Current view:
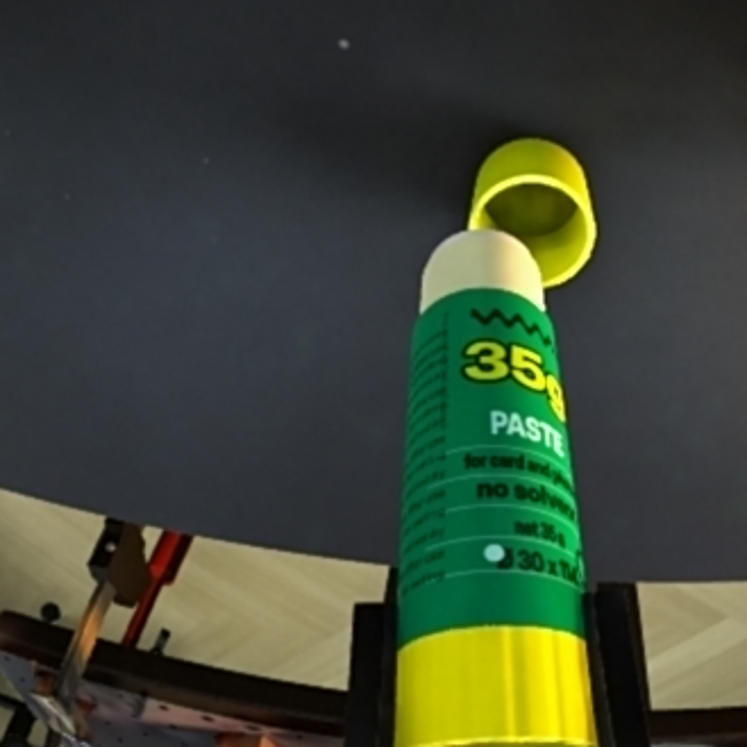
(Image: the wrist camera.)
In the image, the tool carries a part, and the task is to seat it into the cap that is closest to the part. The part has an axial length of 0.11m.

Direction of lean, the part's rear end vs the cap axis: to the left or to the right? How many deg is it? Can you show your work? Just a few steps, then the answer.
Leading end at (480,269)
50 mm back along its center line: (486,439)
If it were straight, that would be at (465,406)
The difference has a component of 21.2 px to the right
At about 5.51 px/mm, that's 21.2 / 5.51 = 3.8 mm
Its rear end leans asin(3.8 / 50) = 4° that way, so its leading end points to the left
Answer: 4° right
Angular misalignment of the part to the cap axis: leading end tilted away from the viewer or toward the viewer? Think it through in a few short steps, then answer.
If it were straight, the part would be seen about 29° from end-on
It's seen about 39° from end-on
Its rear end leans 39 - 29 = 10° away from the viewer, so its leading end points toward the viewer
Answer: Toward
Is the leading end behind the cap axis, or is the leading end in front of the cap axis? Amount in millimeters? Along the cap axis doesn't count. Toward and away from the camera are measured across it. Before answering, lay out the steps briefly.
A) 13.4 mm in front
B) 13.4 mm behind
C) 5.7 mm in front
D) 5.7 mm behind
Leading end at (480,269), cap at (531,234)
Gap along the axis ≈ 8.8 mm
Pushed straight in, it lands at (482,252)
Its miss has a component of 20.9 px away from the viewer
Scale that way ≈ 3.65 px/mm
Offset = 20.9 / 3.65 = 5.7 mm
Answer: D
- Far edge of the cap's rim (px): (528,283)
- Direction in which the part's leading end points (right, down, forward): [-0.04, -0.61, 0.79]
